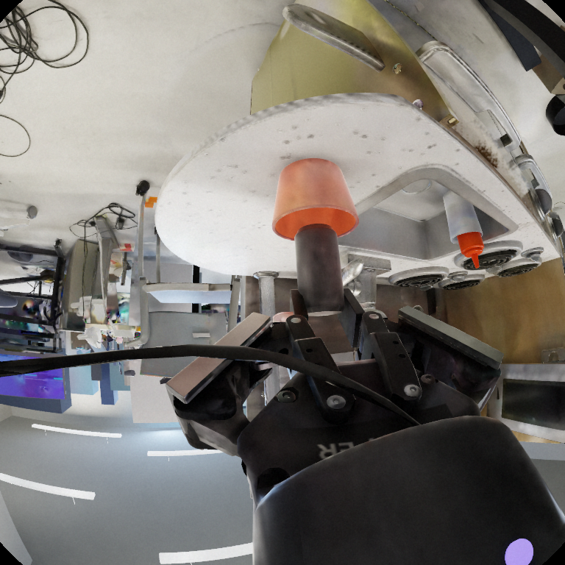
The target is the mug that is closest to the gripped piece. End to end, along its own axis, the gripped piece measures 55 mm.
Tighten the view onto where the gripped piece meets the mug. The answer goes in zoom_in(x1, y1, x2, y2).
zoom_in(240, 190, 400, 350)
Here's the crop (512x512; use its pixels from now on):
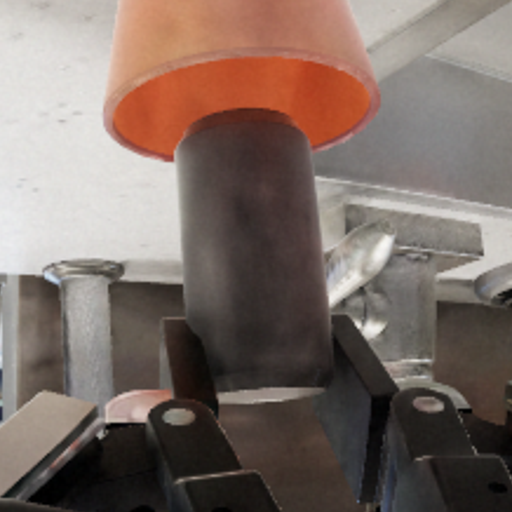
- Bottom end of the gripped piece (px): (240, 132)
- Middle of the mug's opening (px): (242, 118)
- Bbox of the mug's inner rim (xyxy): [113, 58, 369, 164]
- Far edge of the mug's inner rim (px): (246, 163)
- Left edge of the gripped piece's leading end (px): (181, 138)
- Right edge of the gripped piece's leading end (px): (299, 127)
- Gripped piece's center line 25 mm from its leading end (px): (251, 247)
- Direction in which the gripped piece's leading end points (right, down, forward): [-0.05, -0.97, 0.24]
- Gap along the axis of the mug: 1 mm
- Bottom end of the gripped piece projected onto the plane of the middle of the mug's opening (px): (239, 126)
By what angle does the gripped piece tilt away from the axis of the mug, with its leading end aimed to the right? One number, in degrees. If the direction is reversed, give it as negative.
-1
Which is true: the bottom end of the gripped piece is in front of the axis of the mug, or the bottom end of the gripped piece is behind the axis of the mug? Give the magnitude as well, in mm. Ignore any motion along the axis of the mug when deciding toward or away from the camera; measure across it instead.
4 mm behind
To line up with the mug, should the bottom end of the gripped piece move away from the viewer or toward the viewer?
Toward
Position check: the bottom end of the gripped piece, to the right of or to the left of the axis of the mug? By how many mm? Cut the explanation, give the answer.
1 mm left
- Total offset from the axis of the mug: 4 mm
